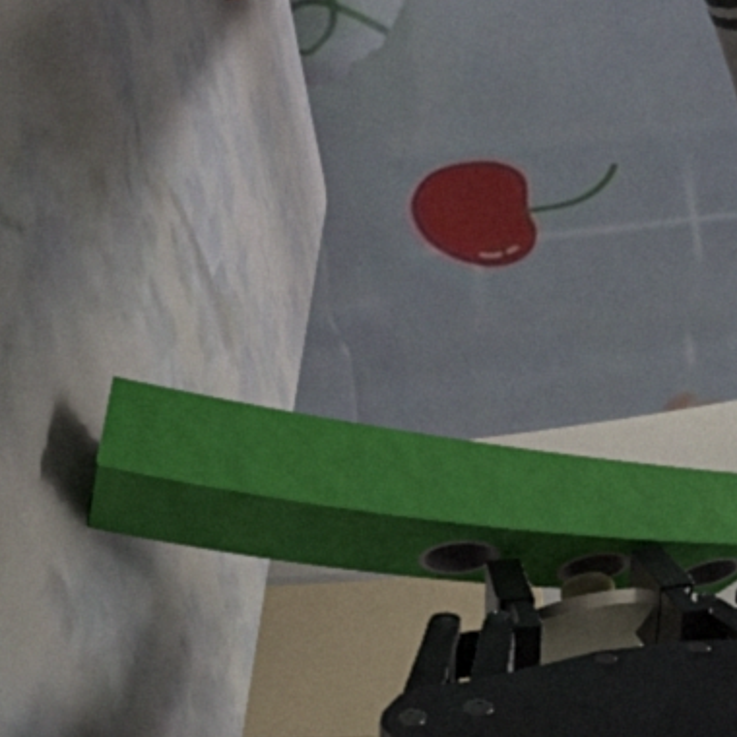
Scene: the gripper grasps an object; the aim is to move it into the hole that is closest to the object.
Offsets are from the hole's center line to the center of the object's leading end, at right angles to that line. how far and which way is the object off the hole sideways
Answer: 2.2 mm left
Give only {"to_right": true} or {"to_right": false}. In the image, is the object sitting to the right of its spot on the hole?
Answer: {"to_right": false}
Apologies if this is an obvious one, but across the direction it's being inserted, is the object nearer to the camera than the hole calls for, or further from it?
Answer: nearer
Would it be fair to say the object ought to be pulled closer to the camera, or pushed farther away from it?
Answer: pushed
